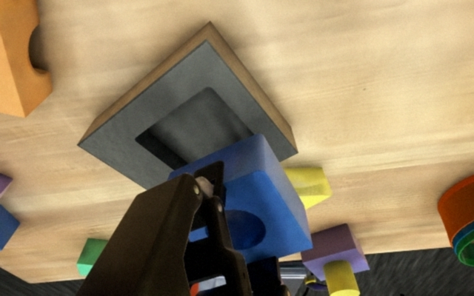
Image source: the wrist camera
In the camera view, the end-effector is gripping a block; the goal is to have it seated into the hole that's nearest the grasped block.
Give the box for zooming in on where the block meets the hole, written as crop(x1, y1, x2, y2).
crop(100, 6, 390, 296)
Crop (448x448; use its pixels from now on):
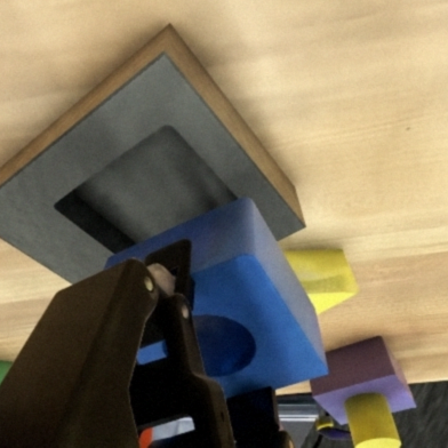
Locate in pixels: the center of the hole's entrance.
(160, 216)
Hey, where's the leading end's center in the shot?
(213, 284)
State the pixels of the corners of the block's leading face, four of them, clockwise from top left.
(104, 257), (248, 192), (316, 308), (187, 351)
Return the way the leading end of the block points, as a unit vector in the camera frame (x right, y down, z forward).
[0.05, -0.55, 0.83]
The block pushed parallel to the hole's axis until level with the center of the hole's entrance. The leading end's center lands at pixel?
(212, 234)
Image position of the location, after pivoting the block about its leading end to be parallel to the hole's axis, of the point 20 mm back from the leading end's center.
(214, 319)
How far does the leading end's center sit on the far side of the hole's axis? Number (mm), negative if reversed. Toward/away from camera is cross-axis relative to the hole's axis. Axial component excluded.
11
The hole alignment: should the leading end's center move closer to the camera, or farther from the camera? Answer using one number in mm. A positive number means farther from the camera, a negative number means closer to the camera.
-11
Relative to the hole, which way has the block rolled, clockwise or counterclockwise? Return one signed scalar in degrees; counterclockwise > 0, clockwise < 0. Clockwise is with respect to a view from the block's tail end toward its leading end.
-7
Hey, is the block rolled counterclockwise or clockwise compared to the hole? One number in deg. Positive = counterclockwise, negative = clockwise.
-7
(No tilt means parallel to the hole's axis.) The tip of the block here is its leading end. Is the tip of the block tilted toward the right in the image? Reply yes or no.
yes
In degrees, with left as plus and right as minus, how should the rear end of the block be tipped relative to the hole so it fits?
-4°
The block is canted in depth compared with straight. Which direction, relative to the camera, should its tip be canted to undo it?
Toward the camera
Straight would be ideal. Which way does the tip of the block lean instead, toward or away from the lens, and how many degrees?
Away from the lens, 8°
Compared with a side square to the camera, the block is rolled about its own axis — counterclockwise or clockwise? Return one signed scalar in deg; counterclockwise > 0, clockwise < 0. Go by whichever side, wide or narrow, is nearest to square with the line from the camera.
32
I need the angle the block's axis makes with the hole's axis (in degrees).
9
